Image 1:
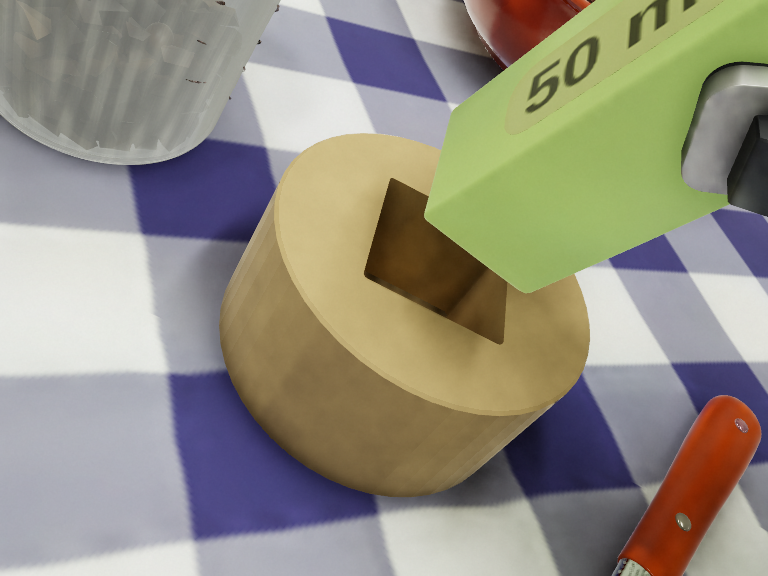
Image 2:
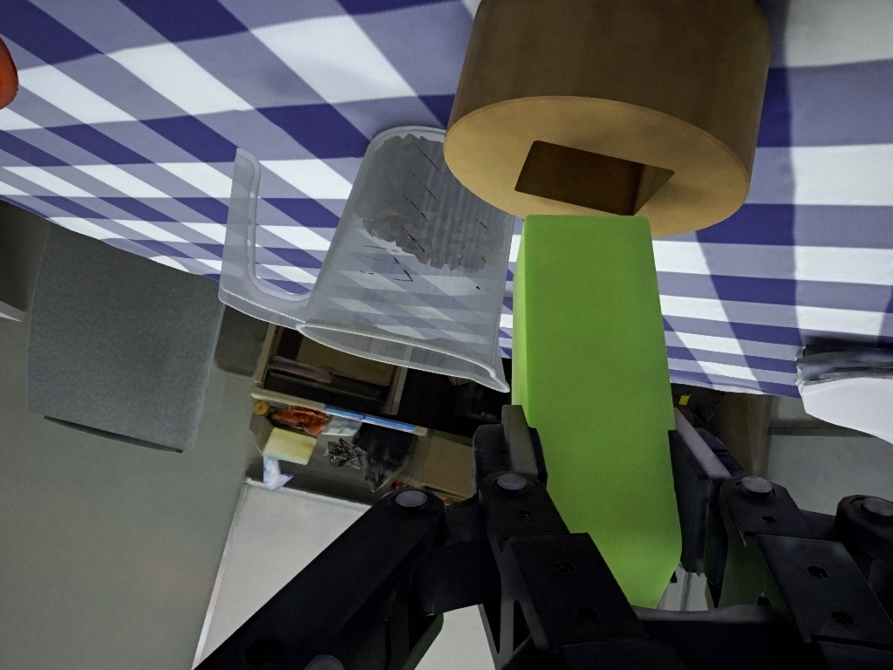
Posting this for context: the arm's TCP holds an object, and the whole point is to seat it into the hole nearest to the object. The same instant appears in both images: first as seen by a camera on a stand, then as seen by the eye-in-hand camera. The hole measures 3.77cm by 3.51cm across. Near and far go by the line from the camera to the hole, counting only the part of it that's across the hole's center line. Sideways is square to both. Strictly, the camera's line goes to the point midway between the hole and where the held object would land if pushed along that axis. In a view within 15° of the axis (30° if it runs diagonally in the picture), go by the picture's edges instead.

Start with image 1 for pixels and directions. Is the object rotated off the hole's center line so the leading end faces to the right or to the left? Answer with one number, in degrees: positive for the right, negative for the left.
-18
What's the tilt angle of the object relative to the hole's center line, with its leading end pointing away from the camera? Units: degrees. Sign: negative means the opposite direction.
6
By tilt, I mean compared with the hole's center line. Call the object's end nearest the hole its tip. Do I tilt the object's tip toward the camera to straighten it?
Yes.
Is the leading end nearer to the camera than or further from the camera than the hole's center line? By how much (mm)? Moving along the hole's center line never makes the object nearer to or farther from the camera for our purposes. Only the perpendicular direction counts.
0.5 mm nearer
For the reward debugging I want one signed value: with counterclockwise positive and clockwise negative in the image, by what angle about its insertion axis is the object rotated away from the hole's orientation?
3°
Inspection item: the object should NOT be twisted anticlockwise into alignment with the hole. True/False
True
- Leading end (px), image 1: (481, 205)
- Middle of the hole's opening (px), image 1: (443, 257)
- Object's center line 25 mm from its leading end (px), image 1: (571, 153)
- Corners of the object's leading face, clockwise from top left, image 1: (445, 118), (536, 191), (519, 296), (418, 222)
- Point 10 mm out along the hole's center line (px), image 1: (465, 229)
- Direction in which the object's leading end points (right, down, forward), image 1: [-0.61, 0.33, 0.72]
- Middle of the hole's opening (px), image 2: (587, 181)
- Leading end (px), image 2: (576, 242)
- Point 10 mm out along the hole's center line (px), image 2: (581, 215)
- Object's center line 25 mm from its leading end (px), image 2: (581, 324)
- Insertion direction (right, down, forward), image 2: [0.22, -0.96, 0.18]
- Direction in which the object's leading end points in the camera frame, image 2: [0.02, -0.91, 0.42]
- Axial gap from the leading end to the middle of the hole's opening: 17.8 mm
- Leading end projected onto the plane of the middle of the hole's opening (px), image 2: (588, 182)
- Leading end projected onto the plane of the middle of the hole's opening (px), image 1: (441, 257)
